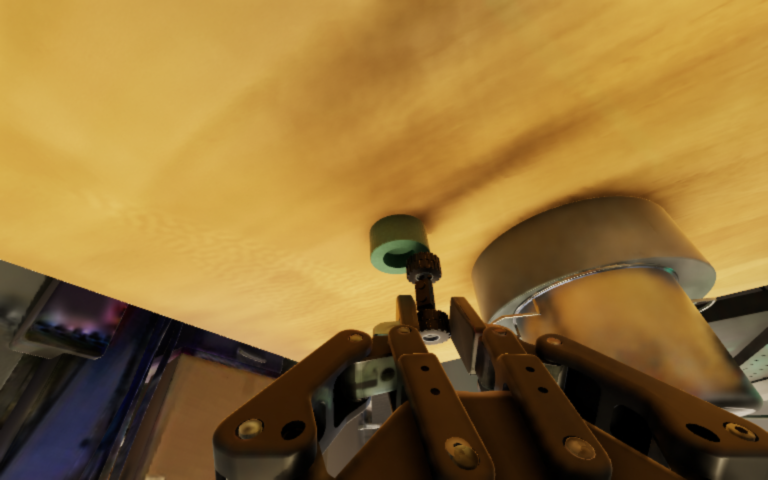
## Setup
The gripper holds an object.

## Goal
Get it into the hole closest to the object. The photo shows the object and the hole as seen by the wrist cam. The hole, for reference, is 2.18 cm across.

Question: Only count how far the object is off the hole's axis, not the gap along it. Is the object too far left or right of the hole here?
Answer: right
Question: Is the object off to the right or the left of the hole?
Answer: It's off to the right.
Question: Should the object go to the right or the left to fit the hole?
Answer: It should go to the left.
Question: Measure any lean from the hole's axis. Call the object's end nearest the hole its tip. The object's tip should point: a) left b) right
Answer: a
